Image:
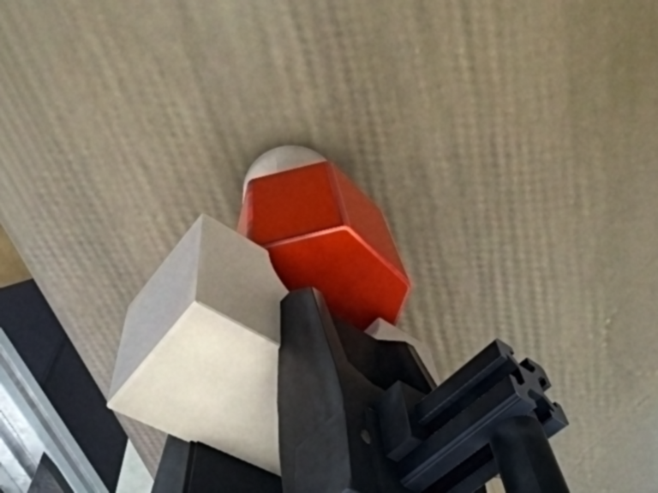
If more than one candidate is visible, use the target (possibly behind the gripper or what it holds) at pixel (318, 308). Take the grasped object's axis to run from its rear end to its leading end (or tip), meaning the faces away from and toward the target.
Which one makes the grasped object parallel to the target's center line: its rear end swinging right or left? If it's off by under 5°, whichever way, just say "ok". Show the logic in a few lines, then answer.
Leading end at x=285, y=327
10 mm back along its center line: x=286, y=357
If it were straight, that would be at x=287, y=354
The difference has a component of 0.7 px left
At about 4.7 px/mm, that's 0.7 / 4.7 = 0.1 mm
Its rear end leans asin(0.1 / 10) = 1° that way, so its leading end points right
Answer: ok
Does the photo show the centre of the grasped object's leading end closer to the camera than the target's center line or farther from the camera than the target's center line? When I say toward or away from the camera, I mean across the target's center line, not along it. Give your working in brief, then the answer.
Leading end at x=285, y=327, target at x=318, y=308
Gap along the axis ≈ 3.2 mm
Pushed straight on, it lands at x=284, y=319
Its miss has a component of 6.4 px farther from the camera
Scale that way ≈ 3.61 px/mm
Offset = 6.4 / 3.61 = 1.8 mm
Answer: Farther
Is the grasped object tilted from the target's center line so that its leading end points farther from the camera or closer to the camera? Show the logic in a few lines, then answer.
Leading end at x=285, y=327
10 mm back along its center line: x=286, y=357
If it were straight, that would be at x=287, y=354
The difference has a component of 3.3 px farther from the camera
At about 3.76 px/mm, that's 3.3 / 3.76 = 0.9 mm
Its rear end leans asin(0.9 / 10) = 5° that way, so its leading end points closer to the camera
Answer: Closer
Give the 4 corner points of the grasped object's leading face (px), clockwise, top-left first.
x=202, y=210, x=429, y=345, x=349, y=418, x=127, y=306
